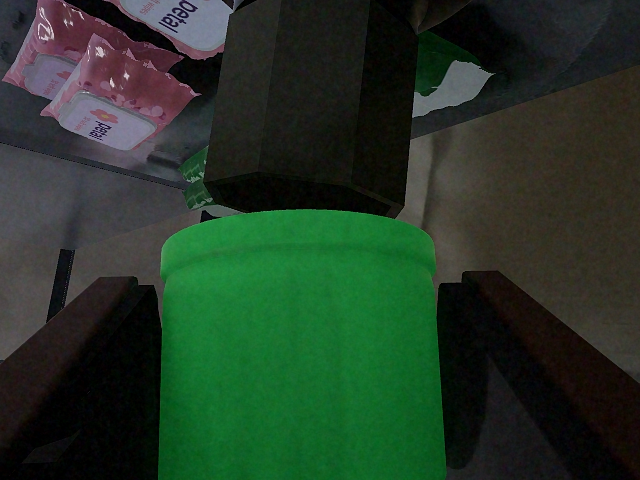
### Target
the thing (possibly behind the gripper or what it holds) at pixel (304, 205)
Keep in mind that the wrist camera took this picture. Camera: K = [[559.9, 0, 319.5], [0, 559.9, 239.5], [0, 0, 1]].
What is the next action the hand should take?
Tilt the grasped piece's tail end 8° to the left and 7° further from the camera, pivoting on its leading end. Move the grasped piece 4 mm further from the camera. Then guide it straight on.
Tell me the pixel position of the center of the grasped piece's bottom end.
(299, 254)
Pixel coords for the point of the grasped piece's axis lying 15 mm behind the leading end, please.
(301, 389)
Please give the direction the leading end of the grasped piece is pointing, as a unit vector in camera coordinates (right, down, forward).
[-0.03, -0.96, 0.29]
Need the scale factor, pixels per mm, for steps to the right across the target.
8.2
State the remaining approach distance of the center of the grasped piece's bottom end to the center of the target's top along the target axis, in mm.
7 mm
